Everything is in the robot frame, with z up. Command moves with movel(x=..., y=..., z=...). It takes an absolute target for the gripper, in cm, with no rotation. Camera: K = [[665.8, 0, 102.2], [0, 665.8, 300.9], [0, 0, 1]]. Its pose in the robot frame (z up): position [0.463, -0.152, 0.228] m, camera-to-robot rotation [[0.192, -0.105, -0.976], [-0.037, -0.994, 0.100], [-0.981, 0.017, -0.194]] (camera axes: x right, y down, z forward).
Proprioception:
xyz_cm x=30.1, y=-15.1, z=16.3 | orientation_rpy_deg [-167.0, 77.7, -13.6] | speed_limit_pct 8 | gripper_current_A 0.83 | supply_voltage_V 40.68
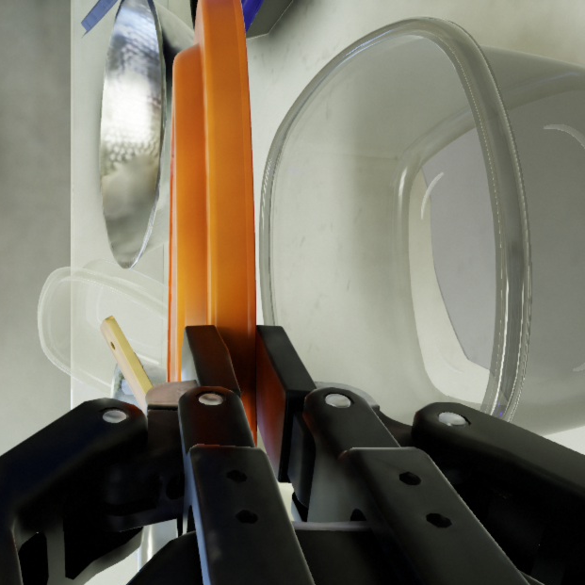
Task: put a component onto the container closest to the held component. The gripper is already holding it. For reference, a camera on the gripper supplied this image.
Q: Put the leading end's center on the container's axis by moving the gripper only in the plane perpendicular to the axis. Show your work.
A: Now at x=30.1, y=-15.1, z=16.3
Move by x=-1.5, y=0.3, z=0.0
x: 30.1 - 1.5 = 28.6
y: -15.1 + 0.3 = -14.8
z: 16.3 + 0.0 = 16.3
=> movel(x=28.6, y=-14.8, z=16.3)
